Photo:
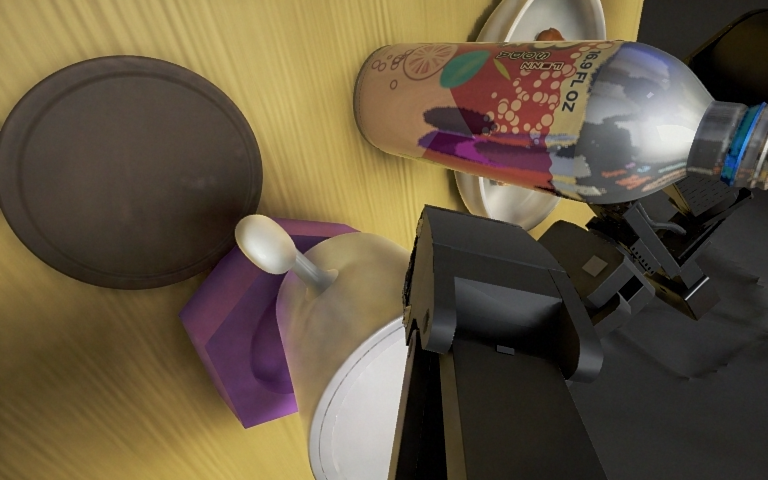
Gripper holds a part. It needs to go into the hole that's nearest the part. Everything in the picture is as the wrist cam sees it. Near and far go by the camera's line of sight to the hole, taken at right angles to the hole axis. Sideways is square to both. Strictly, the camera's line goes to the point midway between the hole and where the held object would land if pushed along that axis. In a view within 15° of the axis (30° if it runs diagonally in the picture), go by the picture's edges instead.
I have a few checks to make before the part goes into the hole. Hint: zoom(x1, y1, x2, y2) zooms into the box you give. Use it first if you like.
zoom(140, 110, 510, 480)
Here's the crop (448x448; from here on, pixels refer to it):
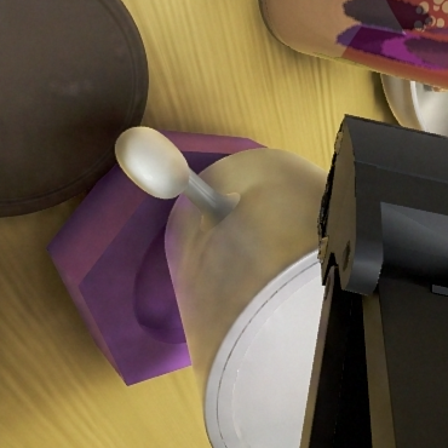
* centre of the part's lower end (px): (253, 228)
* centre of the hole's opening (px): (213, 265)
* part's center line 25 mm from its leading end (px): (273, 255)
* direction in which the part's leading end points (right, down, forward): [-0.39, -0.32, 0.87]
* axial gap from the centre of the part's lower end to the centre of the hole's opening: 15.0 mm
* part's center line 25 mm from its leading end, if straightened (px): (292, 253)
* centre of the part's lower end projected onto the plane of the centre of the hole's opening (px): (233, 214)

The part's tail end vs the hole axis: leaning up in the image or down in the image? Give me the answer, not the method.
down

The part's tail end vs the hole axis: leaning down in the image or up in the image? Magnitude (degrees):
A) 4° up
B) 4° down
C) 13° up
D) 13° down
D

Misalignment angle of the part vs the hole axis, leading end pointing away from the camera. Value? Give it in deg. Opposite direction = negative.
18

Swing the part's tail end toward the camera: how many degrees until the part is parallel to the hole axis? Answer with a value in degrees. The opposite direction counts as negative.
-18
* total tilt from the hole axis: 22°
